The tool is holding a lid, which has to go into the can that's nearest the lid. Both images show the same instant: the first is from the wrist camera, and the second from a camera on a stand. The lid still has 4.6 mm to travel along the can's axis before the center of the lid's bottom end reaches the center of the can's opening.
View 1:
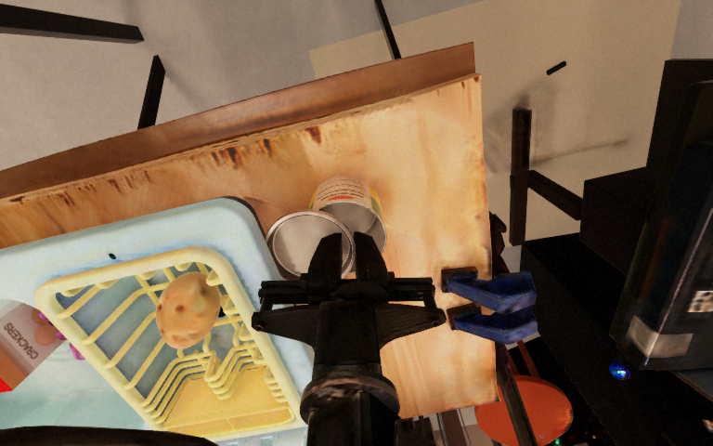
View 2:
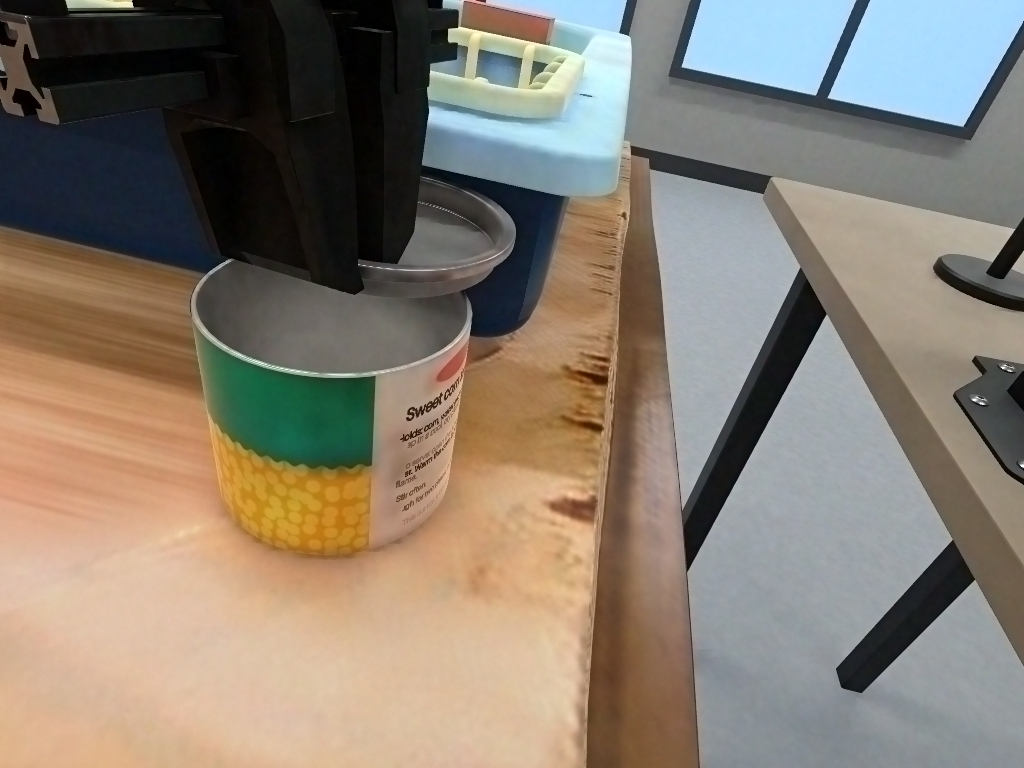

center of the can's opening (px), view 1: (344, 239)
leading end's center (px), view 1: (311, 245)
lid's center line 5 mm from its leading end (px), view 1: (310, 249)
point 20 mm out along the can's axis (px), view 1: (344, 254)
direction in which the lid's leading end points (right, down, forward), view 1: [-0.02, -0.44, 0.90]
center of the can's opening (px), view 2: (339, 297)
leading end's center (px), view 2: (389, 244)
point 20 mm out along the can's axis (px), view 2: (339, 211)
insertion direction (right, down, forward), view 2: [-0.16, 0.80, 0.58]
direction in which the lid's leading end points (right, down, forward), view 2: [-0.17, 0.79, 0.59]
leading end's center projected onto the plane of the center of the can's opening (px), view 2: (388, 260)
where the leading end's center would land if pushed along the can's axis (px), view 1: (312, 242)
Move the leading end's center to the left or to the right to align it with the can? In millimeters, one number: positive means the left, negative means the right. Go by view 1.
-22.6
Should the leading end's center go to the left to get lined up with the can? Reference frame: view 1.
no
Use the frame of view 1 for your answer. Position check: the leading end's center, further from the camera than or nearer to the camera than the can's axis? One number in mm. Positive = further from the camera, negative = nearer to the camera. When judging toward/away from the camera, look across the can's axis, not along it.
+5.6
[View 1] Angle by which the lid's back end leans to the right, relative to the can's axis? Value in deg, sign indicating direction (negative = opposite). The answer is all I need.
0
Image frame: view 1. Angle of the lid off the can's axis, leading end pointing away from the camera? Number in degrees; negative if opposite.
+1
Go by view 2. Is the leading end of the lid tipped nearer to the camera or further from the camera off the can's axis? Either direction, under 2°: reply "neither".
neither
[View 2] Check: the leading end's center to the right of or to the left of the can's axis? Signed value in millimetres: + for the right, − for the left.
+11.1
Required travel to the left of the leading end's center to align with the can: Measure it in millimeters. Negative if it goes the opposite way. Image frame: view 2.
+11.1
